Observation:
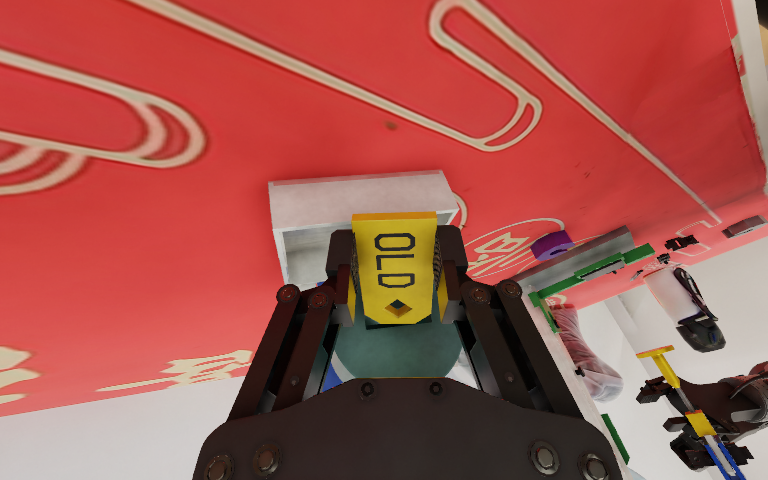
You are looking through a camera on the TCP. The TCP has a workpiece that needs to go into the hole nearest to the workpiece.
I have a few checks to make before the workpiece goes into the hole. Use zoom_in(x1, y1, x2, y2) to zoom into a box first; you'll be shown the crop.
zoom_in(300, 140, 530, 370)
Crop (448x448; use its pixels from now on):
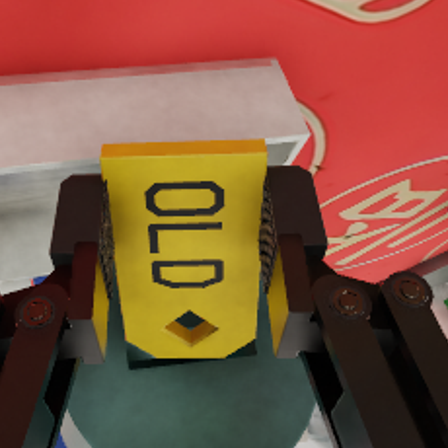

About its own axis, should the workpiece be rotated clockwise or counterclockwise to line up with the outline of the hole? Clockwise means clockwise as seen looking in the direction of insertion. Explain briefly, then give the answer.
Across its leading end, its midline runs from [151, 350] to [230, 349]
Matched to the hole, that would run from [152, 357] to [229, 343]
So it's rolled about 12° clockwise
So: Counterclockwise

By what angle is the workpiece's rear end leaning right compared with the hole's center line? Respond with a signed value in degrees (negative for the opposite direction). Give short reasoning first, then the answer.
Leading end at [190, 350]
50 mm back along its center line: [184, 187]
If it were straight, that would be at [248, 267]
The difference has a component of 54.5 px left
At about 5.42 px/mm, that's 54.5 / 5.42 = 10.1 mm
Its rear end leans asin(10.1 / 50) = 12° that way, so its leading end points right
So: -12

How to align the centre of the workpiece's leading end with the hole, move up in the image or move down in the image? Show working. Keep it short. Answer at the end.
Leading end at [190, 350], hole at [191, 345]
Gap along the axis ≈ 8.6 mm
Pushed straight in, it lands at [184, 359]
Its miss has a component of 15.0 px down in the image
Scale that way ≈ 3.89 px/mm
Offset = 15.0 / 3.89 = 3.9 mm
So: Up

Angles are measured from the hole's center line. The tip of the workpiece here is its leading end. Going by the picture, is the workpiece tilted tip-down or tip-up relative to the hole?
tip-down

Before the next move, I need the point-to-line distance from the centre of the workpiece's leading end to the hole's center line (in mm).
4.3
